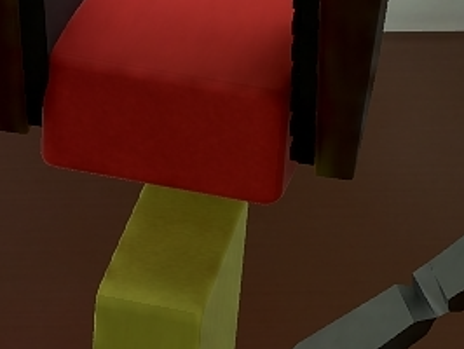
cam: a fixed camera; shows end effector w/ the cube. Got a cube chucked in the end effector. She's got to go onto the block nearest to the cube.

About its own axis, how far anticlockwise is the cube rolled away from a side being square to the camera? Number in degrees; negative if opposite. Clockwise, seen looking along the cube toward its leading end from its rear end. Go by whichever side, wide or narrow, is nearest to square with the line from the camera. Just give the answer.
-13

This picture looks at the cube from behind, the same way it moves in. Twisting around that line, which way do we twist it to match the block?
Counterclockwise.

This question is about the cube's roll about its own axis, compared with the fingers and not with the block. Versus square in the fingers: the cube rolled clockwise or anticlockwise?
Clockwise

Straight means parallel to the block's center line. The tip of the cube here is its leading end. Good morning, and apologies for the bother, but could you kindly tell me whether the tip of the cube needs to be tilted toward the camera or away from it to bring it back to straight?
Away

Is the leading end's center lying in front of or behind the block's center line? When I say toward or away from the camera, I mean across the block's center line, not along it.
Behind
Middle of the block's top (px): (175, 237)
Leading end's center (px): (188, 134)
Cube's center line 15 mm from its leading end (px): (195, 23)
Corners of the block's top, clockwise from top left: (148, 168), (251, 186), (203, 311), (93, 291)
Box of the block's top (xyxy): [93, 168, 251, 311]
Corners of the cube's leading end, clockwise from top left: (106, 63), (332, 102), (277, 211), (35, 167)
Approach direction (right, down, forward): [-0.04, 0.84, 0.54]
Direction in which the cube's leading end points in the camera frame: [-0.04, 0.88, 0.47]
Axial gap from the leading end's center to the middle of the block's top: 12.6 mm
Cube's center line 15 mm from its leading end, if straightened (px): (195, 28)
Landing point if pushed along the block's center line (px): (182, 218)
